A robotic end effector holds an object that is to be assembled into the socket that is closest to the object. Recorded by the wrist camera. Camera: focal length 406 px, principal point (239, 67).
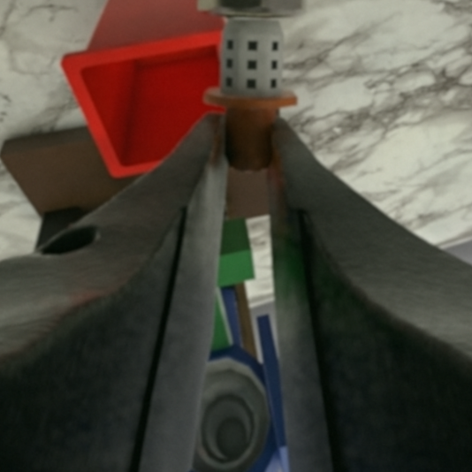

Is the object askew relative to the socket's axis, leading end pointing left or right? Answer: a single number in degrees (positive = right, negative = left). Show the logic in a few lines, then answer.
Leading end at (253, 19)
30 mm back along its center line: (249, 125)
If it were straight, that would be at (250, 125)
The difference has a component of 1.0 px left
At about 3.5 px/mm, that's 1.0 / 3.5 = 0.3 mm
Its back end leans asin(0.3 / 30) = 1° that way, so its leading end points right
So: 1
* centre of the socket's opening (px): (252, 15)
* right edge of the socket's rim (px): (290, 15)
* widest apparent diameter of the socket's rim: 76 px
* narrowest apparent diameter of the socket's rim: 5 px
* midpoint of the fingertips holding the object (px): (249, 109)
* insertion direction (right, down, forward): [0.02, -1.00, -0.07]
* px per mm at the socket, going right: 4.0
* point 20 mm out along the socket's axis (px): (251, 93)
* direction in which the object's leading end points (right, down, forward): [0.03, -1.00, -0.09]
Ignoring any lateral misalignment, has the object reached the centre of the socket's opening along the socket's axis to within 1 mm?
yes
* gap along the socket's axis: 0.6 mm
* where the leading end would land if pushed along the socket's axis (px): (253, 17)
